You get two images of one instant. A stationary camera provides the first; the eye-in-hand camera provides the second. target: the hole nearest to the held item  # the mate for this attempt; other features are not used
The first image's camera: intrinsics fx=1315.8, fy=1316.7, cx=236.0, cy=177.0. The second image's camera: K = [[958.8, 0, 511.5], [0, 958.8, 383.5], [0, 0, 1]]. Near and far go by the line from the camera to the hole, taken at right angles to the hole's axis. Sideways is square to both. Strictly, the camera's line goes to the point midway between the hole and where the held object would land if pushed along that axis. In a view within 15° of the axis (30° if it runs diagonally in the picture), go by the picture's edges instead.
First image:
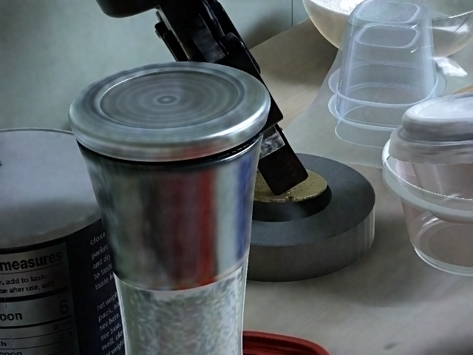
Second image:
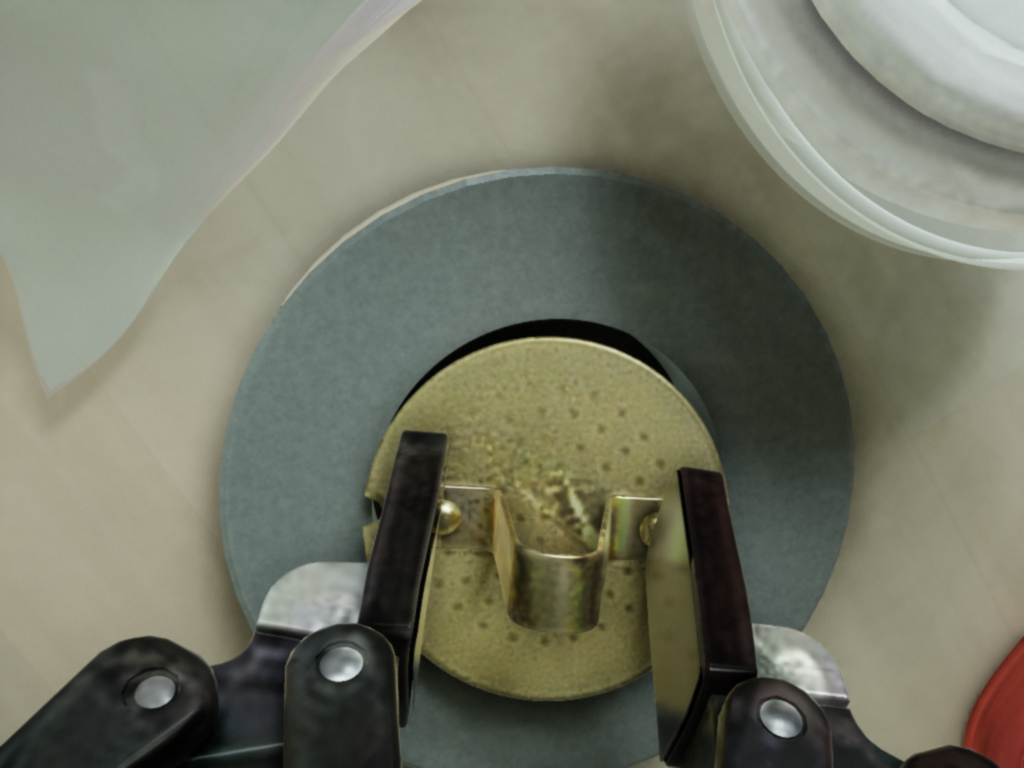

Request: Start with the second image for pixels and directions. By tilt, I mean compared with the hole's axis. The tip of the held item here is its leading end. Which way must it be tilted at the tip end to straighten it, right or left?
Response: left

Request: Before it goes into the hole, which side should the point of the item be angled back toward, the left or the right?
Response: It should be angled back toward the left.

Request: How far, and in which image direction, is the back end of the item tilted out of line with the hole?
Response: 2.7° to the left

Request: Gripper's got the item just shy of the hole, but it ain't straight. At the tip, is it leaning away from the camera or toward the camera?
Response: Away

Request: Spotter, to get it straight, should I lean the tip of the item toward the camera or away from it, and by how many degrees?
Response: Toward the camera, 9.4°

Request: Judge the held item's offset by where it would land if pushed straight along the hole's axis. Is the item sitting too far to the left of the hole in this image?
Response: Yes

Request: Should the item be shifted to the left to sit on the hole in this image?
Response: No
